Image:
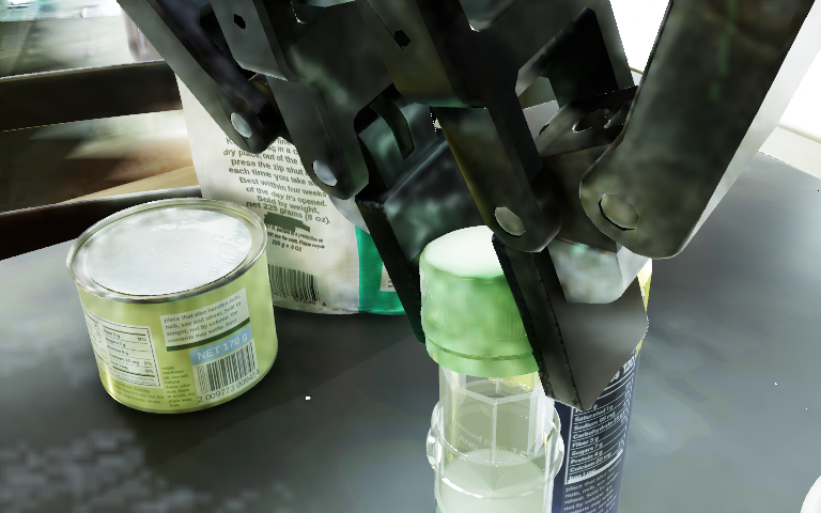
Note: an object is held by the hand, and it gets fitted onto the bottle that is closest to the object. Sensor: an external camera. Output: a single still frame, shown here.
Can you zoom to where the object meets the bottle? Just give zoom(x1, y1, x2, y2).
zoom(290, 160, 560, 430)
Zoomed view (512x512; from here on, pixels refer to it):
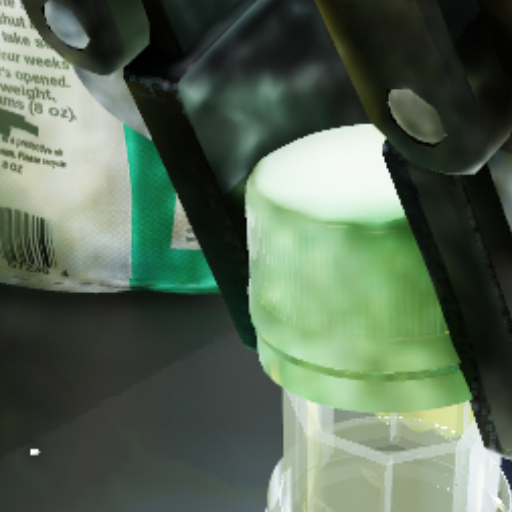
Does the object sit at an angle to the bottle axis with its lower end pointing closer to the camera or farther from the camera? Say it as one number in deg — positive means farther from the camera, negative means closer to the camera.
-9
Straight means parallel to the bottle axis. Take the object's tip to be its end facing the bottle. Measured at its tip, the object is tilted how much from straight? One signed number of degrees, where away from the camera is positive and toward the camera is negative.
-9°
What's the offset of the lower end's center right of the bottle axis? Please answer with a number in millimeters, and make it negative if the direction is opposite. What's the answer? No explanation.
-0.1
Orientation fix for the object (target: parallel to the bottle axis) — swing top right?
Yes
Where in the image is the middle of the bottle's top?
(392, 391)
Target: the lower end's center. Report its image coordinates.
(392, 345)
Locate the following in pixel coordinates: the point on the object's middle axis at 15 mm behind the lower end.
(386, 196)
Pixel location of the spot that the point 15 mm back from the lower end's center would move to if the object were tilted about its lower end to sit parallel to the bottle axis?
(397, 209)
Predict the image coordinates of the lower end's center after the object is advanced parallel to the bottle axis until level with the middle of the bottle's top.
(391, 390)
